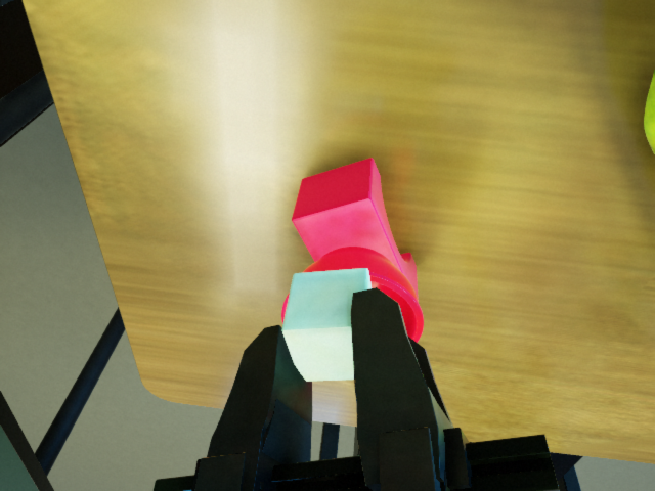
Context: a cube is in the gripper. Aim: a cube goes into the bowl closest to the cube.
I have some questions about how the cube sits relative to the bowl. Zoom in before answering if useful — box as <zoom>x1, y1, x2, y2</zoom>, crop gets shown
<zoom>170, 110, 500, 440</zoom>
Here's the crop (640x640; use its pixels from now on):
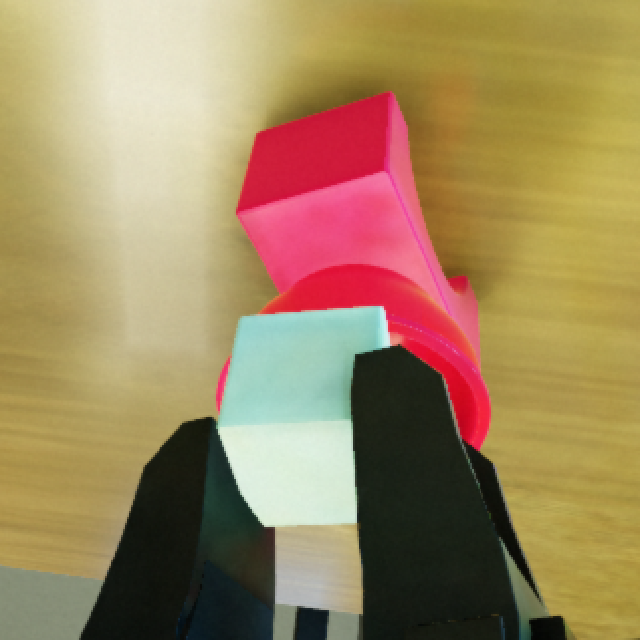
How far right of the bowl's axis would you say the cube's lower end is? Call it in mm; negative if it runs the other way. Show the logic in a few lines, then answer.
Leading end at (323, 361), bowl at (351, 415)
Gap along the axis ≈ 0.8 mm
Pushed straight in, it lands at (323, 357)
Its miss has a component of 33.7 px left
Scale that way ≈ 5.99 px/mm
Offset = 33.7 / 5.99 = 5.6 mm
Answer: -5.6
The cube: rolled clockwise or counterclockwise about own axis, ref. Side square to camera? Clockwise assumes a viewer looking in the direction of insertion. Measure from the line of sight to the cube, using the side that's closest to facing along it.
Counterclockwise
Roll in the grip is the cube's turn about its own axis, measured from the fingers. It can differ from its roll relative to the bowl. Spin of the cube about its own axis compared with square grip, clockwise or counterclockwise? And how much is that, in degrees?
Clockwise, 12 deg
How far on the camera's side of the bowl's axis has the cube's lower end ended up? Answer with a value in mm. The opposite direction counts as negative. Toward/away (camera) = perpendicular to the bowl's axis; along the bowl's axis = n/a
13.5
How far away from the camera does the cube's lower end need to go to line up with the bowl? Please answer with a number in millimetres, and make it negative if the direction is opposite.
13.5
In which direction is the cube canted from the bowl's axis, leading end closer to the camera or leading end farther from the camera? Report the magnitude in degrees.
Farther, 1 deg
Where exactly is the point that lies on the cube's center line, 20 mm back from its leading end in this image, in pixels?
(313, 460)
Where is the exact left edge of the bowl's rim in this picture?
(229, 402)
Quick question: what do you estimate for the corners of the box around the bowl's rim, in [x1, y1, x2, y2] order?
[229, 327, 476, 491]
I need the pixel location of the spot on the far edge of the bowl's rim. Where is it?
(342, 490)
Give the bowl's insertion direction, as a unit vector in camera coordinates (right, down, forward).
[0.10, -0.65, 0.76]
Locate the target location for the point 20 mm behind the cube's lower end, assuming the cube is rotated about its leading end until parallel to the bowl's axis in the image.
(311, 461)
